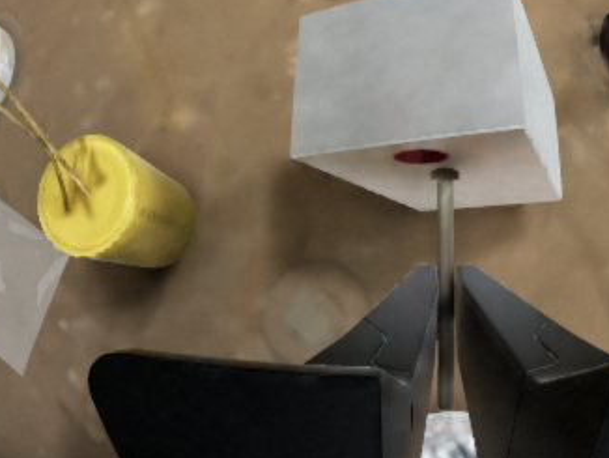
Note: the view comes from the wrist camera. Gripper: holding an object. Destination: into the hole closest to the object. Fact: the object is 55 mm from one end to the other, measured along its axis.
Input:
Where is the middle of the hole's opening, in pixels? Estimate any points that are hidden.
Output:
(421, 156)
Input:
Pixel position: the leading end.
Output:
(444, 169)
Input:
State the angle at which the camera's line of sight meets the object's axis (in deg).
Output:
76°
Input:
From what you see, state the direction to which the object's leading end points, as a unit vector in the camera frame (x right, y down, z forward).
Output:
[0.00, -0.98, 0.18]
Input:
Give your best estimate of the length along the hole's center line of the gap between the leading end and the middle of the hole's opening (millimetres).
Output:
2 mm
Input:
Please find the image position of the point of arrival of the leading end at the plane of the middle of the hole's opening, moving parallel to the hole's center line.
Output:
(444, 161)
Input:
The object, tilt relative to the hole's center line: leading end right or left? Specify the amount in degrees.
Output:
0°
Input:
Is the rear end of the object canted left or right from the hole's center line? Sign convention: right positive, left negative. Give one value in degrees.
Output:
0
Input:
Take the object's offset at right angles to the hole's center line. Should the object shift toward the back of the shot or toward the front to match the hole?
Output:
Toward the front
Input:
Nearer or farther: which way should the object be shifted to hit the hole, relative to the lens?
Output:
Nearer
